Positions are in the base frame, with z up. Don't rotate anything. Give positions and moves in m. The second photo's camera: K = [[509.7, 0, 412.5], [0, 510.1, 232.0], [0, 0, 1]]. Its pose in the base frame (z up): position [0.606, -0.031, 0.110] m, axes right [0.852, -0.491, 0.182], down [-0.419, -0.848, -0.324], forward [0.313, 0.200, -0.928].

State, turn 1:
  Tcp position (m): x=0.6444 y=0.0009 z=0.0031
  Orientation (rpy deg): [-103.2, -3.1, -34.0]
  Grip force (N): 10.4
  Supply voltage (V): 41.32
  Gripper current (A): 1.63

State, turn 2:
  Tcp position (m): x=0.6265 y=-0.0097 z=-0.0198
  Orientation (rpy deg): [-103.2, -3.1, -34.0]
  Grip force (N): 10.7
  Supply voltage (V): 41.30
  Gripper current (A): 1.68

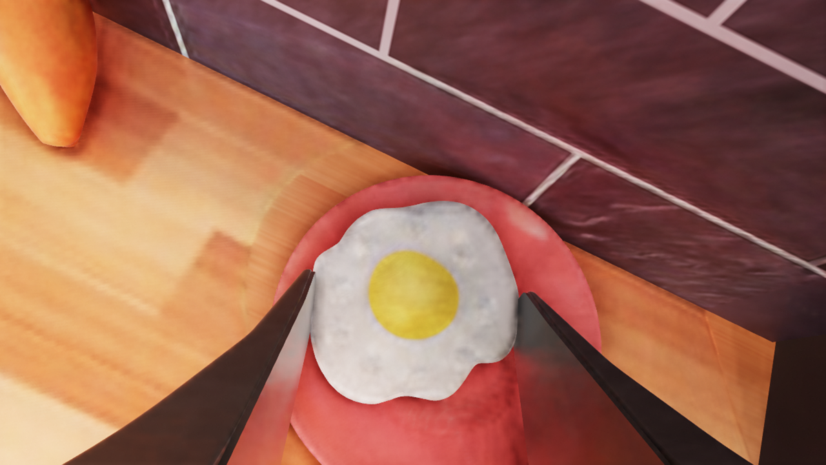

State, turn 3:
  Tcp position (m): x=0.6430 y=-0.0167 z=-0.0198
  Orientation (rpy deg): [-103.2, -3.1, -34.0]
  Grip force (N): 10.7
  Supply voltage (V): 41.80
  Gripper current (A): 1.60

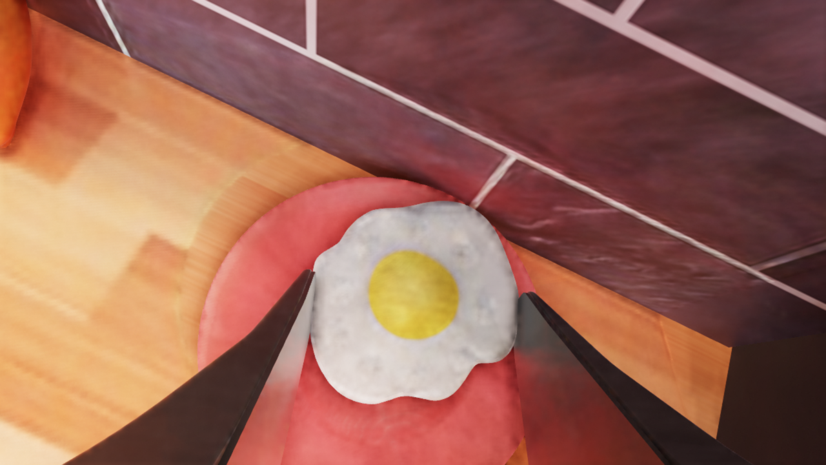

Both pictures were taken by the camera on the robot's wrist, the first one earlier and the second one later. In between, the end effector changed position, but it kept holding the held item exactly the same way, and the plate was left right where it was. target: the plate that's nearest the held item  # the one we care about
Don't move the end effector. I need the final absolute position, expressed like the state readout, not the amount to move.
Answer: x=0.6430 y=-0.0167 z=-0.0198
